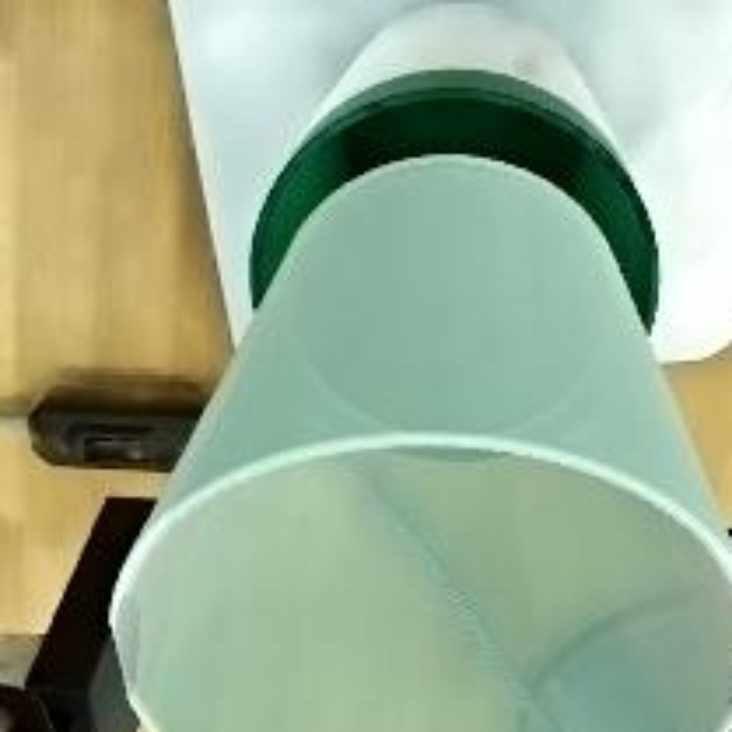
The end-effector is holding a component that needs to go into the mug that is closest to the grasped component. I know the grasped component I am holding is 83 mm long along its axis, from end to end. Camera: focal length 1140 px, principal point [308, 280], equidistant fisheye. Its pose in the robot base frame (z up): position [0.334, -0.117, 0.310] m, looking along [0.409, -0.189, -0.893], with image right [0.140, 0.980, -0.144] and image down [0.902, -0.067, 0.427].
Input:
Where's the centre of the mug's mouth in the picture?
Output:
[453, 290]
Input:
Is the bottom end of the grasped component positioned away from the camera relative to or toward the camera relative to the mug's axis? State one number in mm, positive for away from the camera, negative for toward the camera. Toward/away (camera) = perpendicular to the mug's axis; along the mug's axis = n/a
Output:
-1.0
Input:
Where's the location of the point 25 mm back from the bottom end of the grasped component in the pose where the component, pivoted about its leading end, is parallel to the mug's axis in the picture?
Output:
[444, 378]
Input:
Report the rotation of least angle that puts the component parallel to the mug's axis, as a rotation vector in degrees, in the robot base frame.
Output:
[0, -6, 0]
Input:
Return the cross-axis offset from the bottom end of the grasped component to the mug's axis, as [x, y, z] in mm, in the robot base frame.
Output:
[1.0, 0.2, 0.0]
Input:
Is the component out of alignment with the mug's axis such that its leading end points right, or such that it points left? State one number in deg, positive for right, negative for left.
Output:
-1
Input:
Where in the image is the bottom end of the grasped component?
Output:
[450, 305]
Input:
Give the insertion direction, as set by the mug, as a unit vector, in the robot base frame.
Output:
[0.00, 0.00, -1.00]
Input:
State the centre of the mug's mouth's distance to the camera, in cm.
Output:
20.4 cm
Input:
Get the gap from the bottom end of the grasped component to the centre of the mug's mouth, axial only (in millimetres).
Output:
8.0
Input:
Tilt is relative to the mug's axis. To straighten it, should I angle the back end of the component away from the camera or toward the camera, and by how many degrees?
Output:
Toward the camera, 6 degrees
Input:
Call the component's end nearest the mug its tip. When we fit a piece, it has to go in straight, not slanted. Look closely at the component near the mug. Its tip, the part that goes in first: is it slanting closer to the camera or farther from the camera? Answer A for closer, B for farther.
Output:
A
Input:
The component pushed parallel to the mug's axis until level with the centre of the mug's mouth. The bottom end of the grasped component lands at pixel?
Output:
[451, 285]
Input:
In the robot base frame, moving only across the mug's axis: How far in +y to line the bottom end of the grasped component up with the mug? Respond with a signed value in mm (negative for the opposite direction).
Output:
+0.2
